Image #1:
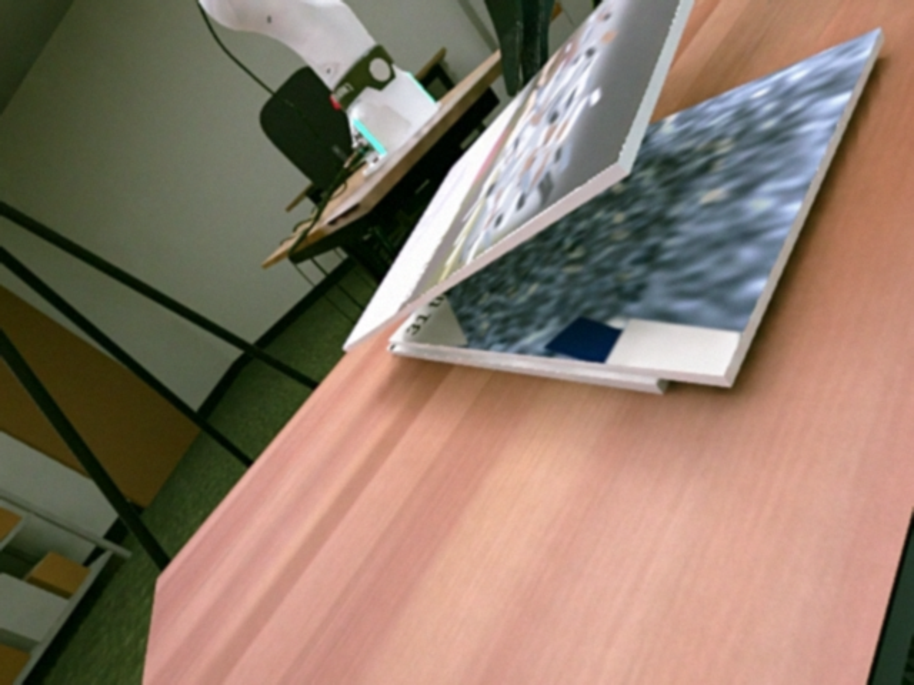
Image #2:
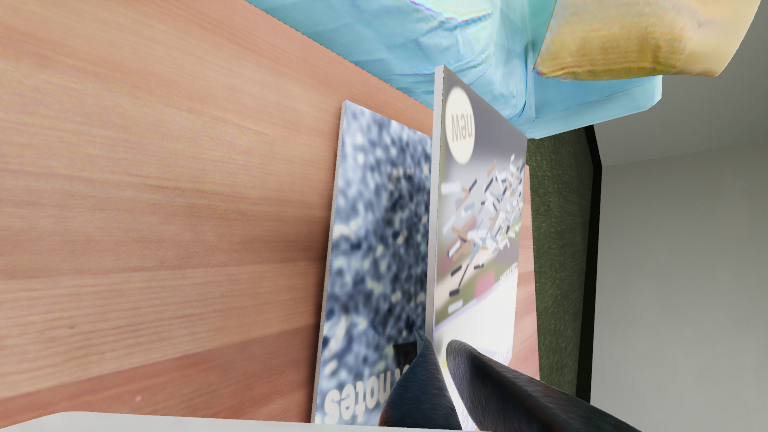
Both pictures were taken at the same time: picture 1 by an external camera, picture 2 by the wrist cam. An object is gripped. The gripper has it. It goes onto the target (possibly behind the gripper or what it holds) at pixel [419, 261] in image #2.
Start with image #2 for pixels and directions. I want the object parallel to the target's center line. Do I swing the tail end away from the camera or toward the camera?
Toward

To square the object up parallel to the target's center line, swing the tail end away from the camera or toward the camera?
Toward

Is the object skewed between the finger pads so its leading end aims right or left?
Left

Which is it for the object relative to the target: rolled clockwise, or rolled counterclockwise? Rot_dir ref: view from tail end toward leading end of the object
Counterclockwise

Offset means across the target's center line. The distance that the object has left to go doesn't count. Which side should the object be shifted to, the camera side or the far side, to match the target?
The camera side, 19.7 mm.

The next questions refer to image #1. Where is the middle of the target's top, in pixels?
(569, 224)

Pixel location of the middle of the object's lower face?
(492, 174)

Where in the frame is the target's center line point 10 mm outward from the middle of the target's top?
(560, 212)

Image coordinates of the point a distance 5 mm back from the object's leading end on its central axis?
(485, 168)

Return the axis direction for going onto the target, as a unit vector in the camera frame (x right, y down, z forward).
[0.65, 0.65, 0.40]

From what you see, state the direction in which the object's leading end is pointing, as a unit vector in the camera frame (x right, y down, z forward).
[0.78, 0.53, 0.32]

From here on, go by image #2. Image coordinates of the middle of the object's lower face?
(486, 272)

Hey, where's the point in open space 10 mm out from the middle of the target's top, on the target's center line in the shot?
(428, 262)

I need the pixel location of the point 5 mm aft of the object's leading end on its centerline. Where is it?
(492, 274)

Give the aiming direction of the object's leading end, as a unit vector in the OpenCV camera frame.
[-0.75, -0.08, 0.65]

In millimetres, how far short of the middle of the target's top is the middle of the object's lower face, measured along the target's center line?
57.3 mm

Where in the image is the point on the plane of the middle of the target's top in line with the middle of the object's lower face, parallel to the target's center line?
(431, 266)

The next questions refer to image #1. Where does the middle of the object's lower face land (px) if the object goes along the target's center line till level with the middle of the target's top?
(547, 246)
